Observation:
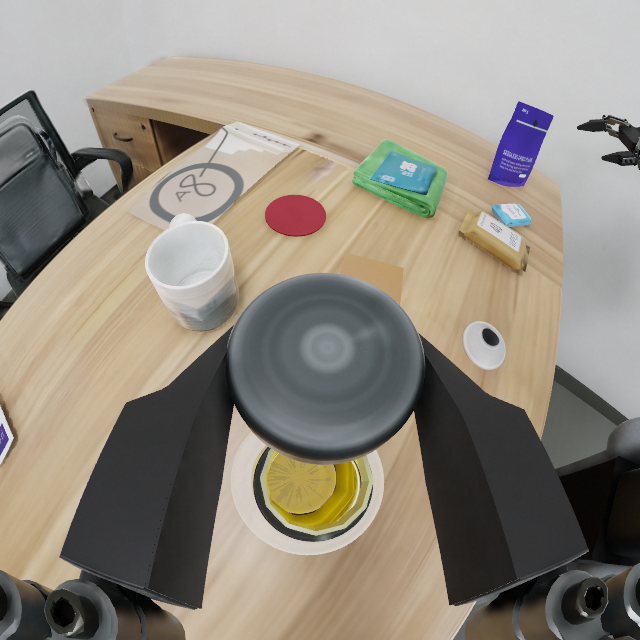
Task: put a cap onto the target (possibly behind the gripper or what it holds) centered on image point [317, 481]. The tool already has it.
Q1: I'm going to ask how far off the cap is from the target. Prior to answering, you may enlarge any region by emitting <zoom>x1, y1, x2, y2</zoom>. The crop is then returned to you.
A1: <zoom>90, 240, 440, 590</zoom>
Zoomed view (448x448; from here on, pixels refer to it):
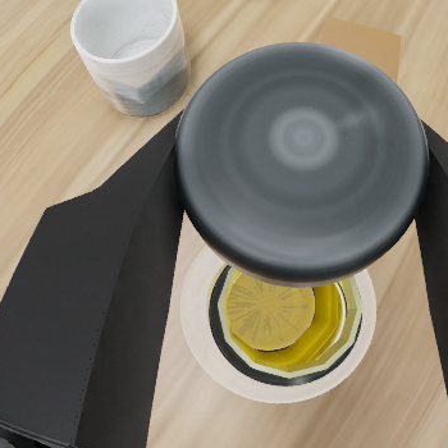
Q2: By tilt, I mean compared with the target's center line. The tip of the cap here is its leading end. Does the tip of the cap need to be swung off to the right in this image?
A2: No.
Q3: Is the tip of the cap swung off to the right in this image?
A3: Yes.
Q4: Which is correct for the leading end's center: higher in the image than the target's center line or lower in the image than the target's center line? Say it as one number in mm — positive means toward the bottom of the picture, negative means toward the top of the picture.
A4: -24
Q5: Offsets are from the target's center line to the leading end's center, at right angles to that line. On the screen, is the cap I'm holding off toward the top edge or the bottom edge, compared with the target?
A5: top
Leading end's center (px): (299, 170)
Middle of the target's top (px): (291, 308)
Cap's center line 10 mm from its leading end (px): (302, 147)
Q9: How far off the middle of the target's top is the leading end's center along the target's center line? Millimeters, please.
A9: Can't tell exactly from nearly end-on: about 29 to 40 mm. A look from the side would help.
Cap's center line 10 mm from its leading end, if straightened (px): (306, 149)
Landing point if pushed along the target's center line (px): (285, 212)
